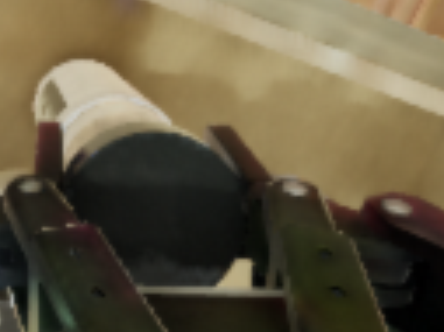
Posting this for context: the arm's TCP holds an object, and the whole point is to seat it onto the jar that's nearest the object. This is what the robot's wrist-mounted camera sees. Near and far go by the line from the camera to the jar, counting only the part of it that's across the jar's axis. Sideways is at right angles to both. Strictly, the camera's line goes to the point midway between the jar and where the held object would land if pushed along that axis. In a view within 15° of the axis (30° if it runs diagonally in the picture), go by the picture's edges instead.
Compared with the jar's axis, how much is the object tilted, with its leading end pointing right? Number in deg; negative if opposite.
0

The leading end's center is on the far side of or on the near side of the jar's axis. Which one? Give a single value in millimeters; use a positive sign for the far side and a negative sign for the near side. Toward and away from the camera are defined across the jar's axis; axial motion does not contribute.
0
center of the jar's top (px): (125, 175)
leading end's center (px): (142, 205)
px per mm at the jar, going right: 3.4
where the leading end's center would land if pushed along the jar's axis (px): (124, 174)
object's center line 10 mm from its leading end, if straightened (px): (153, 222)
